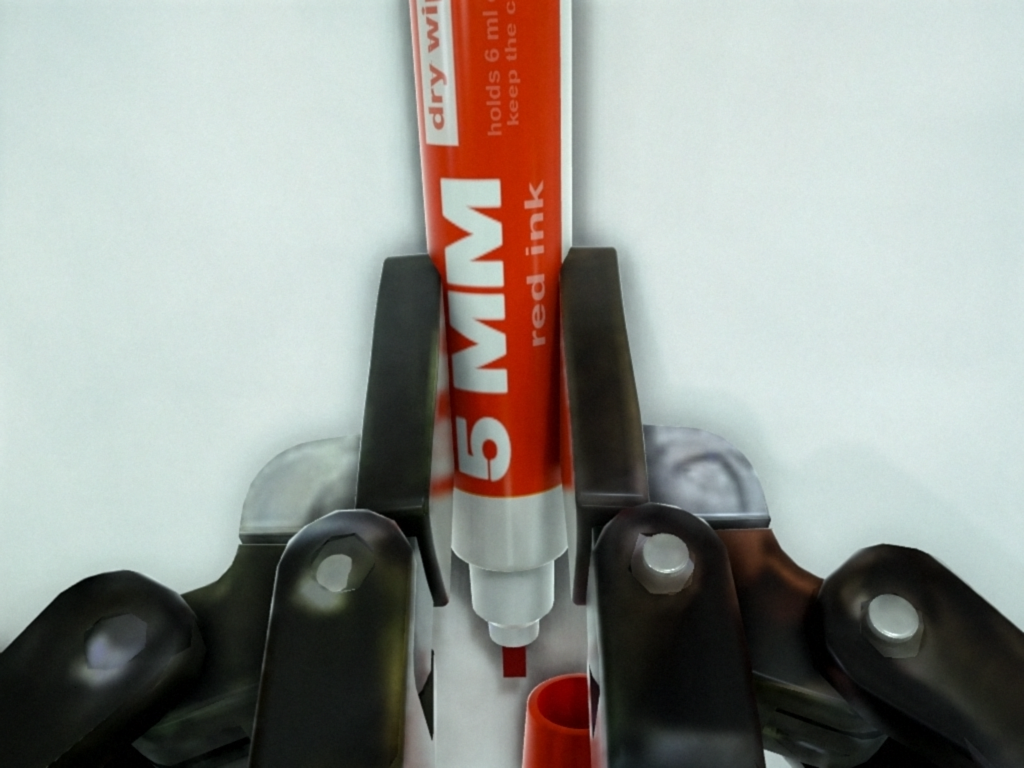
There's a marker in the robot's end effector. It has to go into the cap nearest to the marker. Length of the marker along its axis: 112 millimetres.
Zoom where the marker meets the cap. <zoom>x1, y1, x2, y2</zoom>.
<zoom>340, 378, 730, 768</zoom>
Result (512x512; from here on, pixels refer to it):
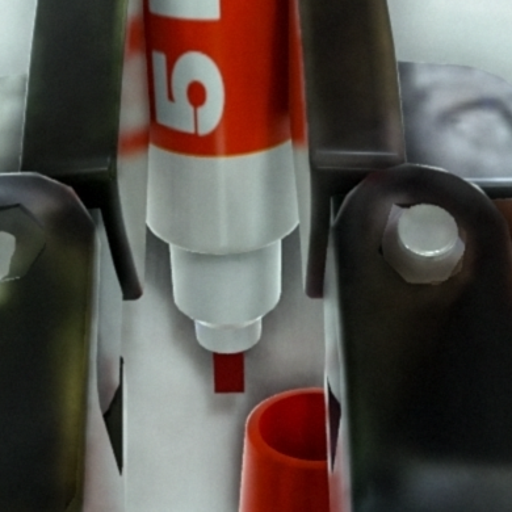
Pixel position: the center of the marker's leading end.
(229, 384)
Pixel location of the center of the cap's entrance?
(315, 425)
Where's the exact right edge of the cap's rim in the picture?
(372, 424)
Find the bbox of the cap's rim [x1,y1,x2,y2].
[259, 393, 372, 460]
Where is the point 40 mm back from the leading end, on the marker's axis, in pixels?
(216, 36)
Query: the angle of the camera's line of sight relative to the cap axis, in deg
56°
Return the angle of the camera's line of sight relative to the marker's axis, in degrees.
53°
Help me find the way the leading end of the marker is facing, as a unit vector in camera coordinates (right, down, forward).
[0.03, 0.94, 0.34]
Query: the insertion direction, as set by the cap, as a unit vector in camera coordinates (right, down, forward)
[0.03, 0.96, 0.27]
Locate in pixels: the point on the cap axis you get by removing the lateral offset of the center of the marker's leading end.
(315, 398)
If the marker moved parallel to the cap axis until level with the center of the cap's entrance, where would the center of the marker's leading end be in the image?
(230, 410)
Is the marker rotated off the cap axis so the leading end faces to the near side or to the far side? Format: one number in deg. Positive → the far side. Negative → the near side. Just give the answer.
+4
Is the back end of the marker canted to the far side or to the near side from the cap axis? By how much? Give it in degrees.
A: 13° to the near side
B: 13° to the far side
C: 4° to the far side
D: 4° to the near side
D
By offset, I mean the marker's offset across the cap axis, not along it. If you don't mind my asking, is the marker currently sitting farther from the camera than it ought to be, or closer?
farther
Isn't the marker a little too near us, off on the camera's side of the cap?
No
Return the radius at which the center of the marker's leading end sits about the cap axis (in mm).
9 mm
